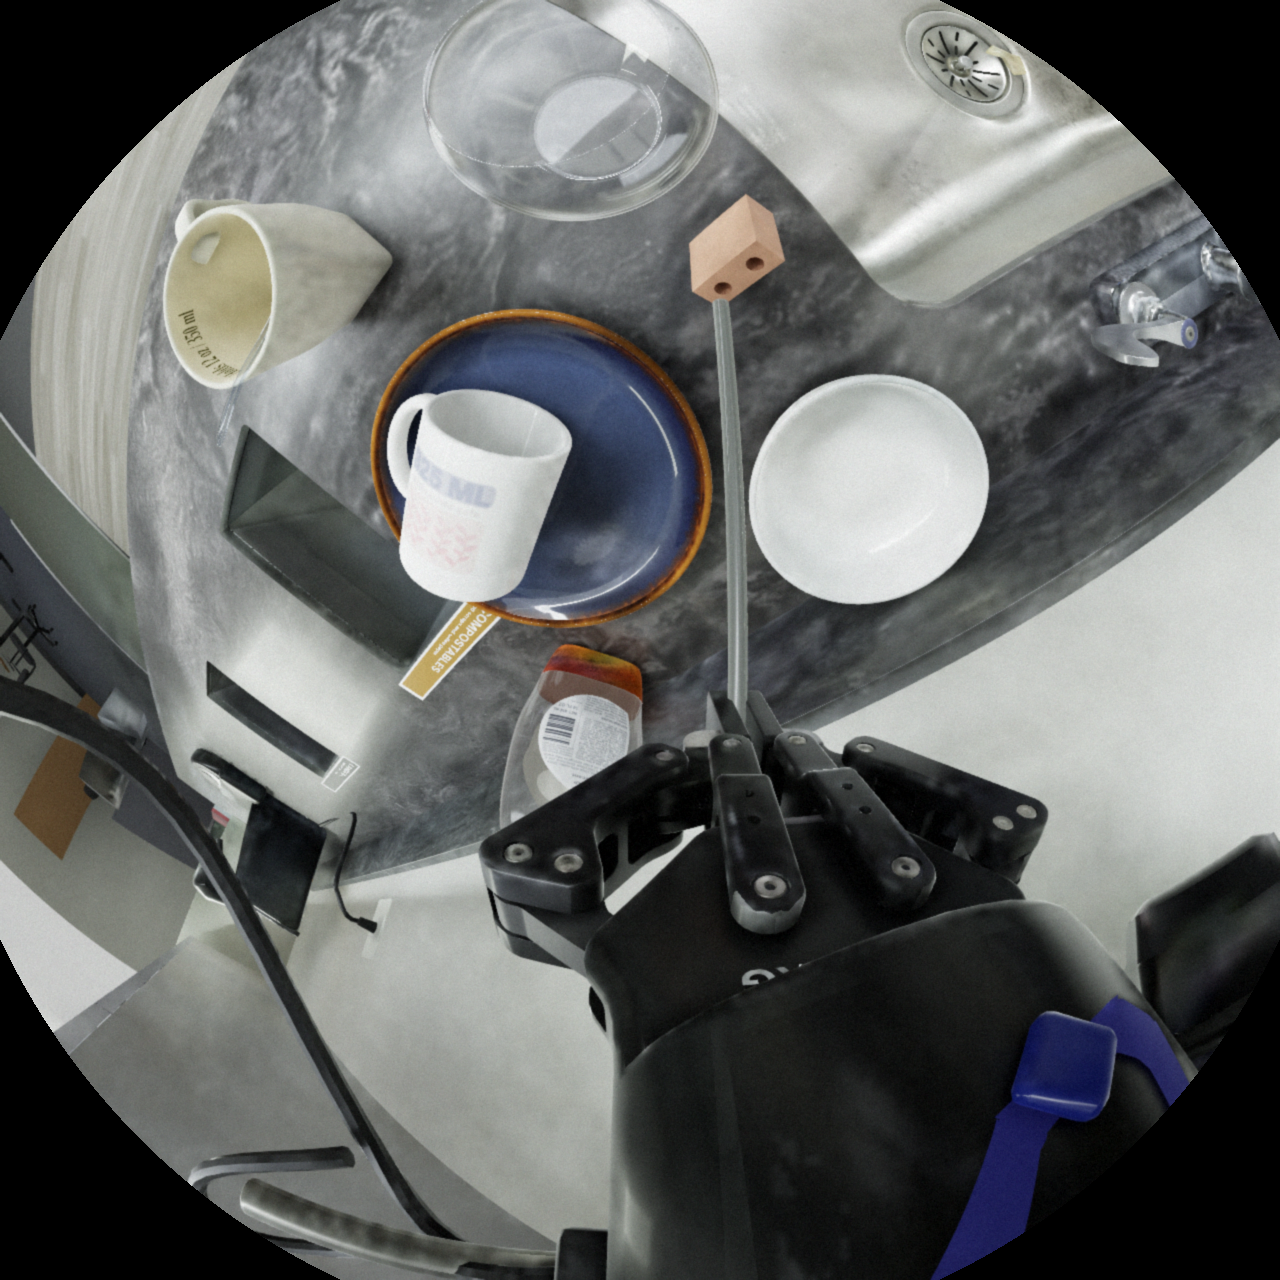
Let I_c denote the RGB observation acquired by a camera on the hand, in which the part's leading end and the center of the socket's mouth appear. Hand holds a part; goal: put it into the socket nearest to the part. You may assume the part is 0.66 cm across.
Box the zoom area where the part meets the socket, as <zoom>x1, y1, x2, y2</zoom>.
<zoom>680, 260, 780, 360</zoom>
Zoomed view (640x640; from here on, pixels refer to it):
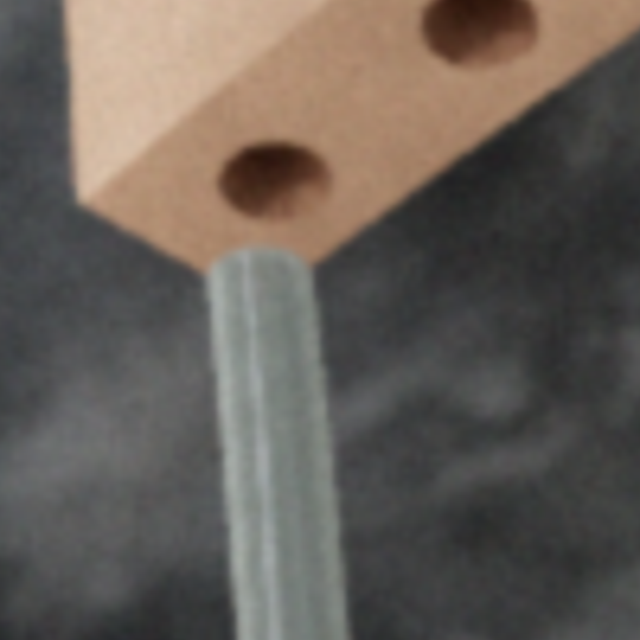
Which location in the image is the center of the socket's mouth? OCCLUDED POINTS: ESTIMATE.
(275, 182)
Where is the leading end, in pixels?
(259, 278)
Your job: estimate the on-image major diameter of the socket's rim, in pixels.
115 px
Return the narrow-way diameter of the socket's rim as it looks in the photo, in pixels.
79 px
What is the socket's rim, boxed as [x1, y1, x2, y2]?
[218, 142, 333, 221]
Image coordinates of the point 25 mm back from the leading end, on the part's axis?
(287, 573)
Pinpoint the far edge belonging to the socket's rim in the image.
(279, 221)
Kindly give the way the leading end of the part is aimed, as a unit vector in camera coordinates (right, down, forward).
[0.00, -1.00, 0.02]
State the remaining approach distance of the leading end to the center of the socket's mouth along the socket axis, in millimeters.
3.2 mm
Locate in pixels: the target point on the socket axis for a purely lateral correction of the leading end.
(278, 213)
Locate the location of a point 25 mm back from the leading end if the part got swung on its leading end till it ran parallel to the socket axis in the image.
(283, 548)
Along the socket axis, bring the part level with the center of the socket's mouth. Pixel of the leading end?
(257, 246)
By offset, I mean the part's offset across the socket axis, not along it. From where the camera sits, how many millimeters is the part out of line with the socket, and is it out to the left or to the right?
1.6 mm, to the left
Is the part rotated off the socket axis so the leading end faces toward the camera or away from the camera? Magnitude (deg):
Toward, 6°
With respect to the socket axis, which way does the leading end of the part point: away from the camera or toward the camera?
Toward
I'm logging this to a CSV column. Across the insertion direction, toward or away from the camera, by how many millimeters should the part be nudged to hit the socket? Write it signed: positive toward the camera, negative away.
5.9
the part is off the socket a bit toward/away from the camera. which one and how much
away, 5.9 mm
